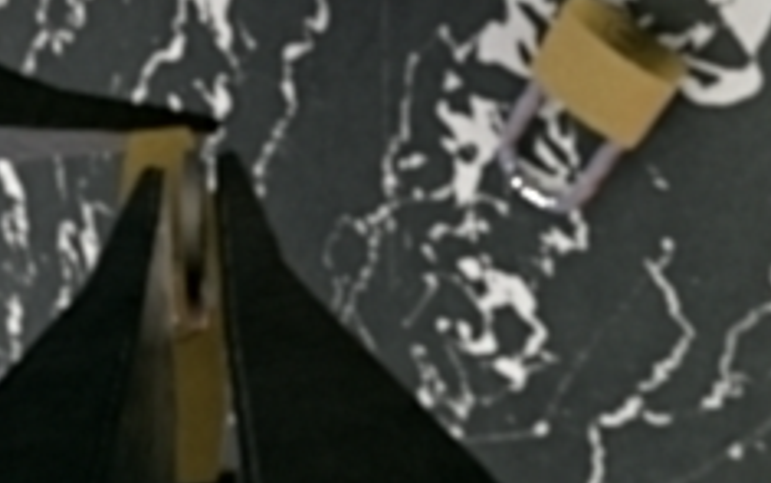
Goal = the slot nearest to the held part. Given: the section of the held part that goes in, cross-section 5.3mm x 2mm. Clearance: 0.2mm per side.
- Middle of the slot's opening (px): (171, 298)
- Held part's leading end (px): (208, 295)
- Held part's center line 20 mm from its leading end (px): (200, 263)
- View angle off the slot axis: 4°
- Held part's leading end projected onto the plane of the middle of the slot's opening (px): (209, 295)
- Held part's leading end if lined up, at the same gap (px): (169, 298)
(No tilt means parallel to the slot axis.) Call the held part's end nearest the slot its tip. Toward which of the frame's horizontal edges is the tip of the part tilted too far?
Toward the bottom edge
